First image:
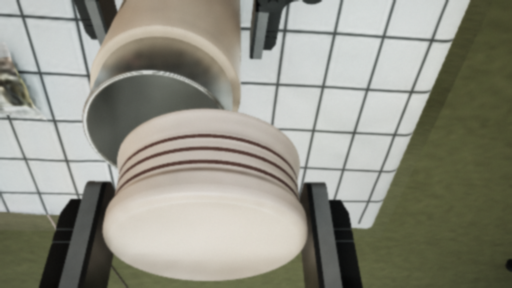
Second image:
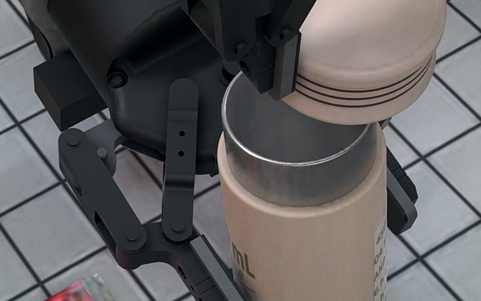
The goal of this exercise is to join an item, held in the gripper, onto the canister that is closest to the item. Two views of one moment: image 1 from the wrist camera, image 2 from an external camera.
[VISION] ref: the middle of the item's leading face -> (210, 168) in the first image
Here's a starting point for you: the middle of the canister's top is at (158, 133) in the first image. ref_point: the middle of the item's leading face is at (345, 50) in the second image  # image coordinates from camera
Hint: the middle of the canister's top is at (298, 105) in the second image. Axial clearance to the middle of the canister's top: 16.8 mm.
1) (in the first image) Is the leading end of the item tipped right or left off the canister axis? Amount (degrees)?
Left, 2 degrees
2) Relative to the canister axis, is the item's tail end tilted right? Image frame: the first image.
Yes
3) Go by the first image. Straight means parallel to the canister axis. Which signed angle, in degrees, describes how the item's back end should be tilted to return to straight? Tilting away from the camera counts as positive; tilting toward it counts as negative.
-10°
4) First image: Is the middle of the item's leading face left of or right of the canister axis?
Right
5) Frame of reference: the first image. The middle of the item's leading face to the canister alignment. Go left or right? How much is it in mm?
Left, 20.8 mm
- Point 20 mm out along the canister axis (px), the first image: (150, 170)
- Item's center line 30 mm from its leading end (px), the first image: (207, 245)
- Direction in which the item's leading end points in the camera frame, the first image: [-0.03, -0.79, 0.61]
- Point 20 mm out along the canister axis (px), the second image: (295, 67)
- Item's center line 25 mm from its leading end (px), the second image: (352, 7)
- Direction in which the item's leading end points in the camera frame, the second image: [-0.03, 0.52, 0.85]
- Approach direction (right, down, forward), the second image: [0.08, 0.64, 0.77]
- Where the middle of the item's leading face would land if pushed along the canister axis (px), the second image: (346, 81)
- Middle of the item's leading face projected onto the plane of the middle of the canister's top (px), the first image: (212, 137)
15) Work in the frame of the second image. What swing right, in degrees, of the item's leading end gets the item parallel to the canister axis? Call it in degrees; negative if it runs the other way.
6
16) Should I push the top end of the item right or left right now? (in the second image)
Left
